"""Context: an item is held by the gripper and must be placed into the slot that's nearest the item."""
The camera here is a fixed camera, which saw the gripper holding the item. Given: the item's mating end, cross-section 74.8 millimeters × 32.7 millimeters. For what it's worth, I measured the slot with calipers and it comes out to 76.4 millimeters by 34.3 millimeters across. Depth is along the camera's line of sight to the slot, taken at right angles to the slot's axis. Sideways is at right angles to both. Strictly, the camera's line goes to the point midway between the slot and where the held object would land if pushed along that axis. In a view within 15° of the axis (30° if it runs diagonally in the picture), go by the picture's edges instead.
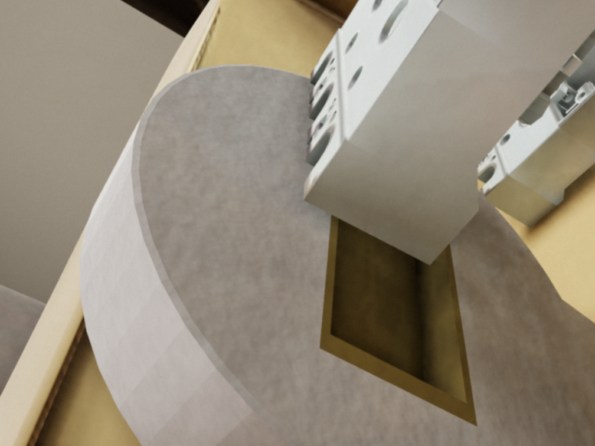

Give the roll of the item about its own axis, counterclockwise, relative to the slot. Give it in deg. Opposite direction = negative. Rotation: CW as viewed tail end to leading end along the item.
+1

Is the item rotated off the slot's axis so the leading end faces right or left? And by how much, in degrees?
4° right

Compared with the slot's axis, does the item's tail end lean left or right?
left

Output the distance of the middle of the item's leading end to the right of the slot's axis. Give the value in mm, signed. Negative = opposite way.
-22.9

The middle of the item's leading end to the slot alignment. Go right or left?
right

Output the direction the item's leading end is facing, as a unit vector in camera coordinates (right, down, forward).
[-0.50, 0.71, 0.49]

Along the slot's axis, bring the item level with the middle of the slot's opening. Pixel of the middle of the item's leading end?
(349, 167)

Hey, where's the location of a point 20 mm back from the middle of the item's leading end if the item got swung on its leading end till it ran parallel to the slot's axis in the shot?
(407, 97)

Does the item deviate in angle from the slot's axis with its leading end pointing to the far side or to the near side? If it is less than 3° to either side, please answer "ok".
near side

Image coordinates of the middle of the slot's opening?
(395, 247)

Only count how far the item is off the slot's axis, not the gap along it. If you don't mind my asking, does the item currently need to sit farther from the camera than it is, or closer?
closer

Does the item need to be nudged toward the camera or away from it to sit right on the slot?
Toward it

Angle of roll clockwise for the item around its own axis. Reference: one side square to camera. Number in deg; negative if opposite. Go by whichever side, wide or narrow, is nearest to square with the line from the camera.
-18

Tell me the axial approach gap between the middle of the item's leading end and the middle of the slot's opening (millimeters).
5.3

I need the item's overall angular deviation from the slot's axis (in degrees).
6
